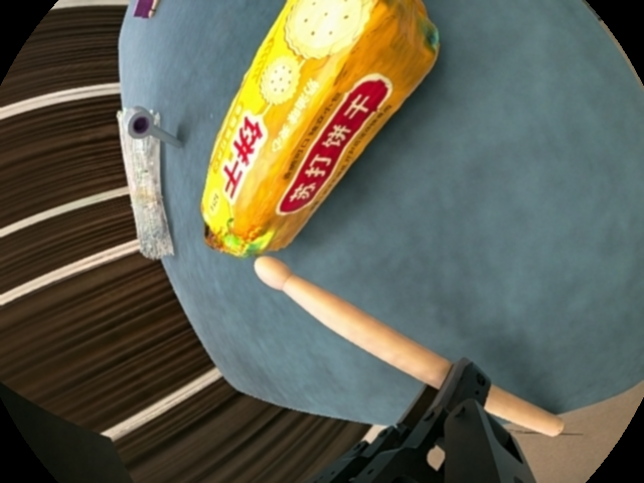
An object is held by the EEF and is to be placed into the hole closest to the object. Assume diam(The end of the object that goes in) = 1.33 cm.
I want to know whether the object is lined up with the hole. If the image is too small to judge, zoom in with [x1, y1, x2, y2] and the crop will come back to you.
[90, 20, 350, 280]
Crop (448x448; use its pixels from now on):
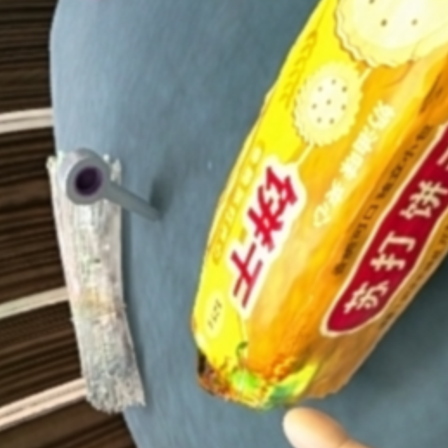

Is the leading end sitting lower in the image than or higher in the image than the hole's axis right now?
Lower

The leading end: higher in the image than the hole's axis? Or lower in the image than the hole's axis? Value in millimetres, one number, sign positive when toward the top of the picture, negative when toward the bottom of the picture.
-5.1

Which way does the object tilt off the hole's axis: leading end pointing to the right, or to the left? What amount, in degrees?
Hard to tell from this view: somewhere between 27.0° left and 1.0° right. I'd look again from closer, or from another side.
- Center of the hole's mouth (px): [88, 181]
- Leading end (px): [287, 415]
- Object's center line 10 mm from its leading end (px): [313, 433]
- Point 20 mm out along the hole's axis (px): [94, 188]
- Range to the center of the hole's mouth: 31.7 cm
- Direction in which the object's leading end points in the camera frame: [-0.84, -0.51, 0.18]

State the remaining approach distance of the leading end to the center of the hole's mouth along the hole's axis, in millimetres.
Hard to tell from this far: about 211 to 244 mm. A closer look would settle it.
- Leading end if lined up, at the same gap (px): [290, 400]
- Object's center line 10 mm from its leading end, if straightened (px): [308, 436]
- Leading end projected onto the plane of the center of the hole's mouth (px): [87, 189]
